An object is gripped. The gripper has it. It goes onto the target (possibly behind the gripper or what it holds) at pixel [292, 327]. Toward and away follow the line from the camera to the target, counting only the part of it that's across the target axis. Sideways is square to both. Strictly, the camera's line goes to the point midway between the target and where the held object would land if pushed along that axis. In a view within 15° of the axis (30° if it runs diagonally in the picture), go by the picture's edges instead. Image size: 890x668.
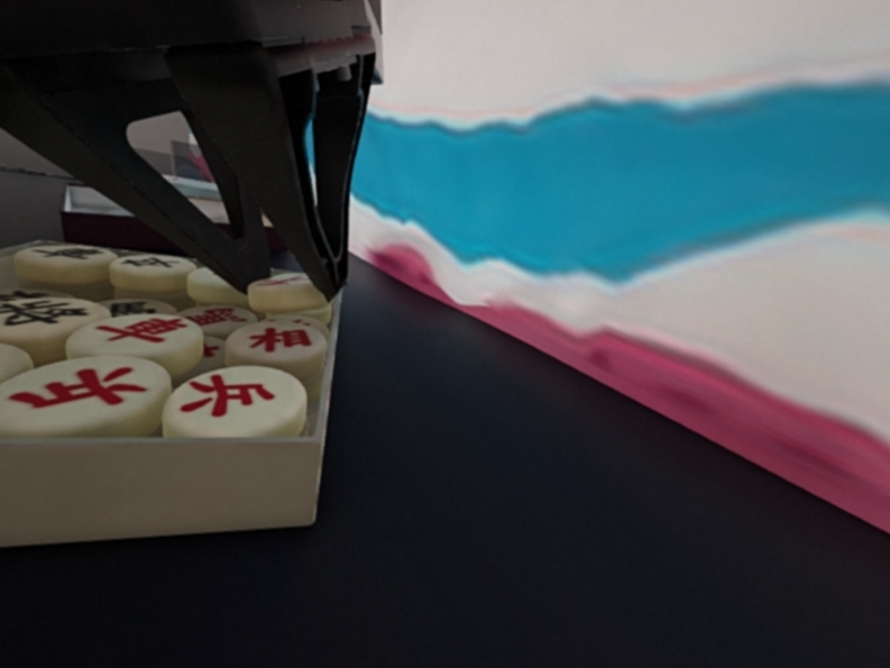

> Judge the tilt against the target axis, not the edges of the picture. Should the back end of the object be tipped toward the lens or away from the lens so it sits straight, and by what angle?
Toward the lens, 9°
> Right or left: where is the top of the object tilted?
left
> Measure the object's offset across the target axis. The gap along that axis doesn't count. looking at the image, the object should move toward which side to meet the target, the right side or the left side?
the right side
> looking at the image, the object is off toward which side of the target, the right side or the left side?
the left side
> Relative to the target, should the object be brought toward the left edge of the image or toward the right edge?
It should be brought toward the right edge.
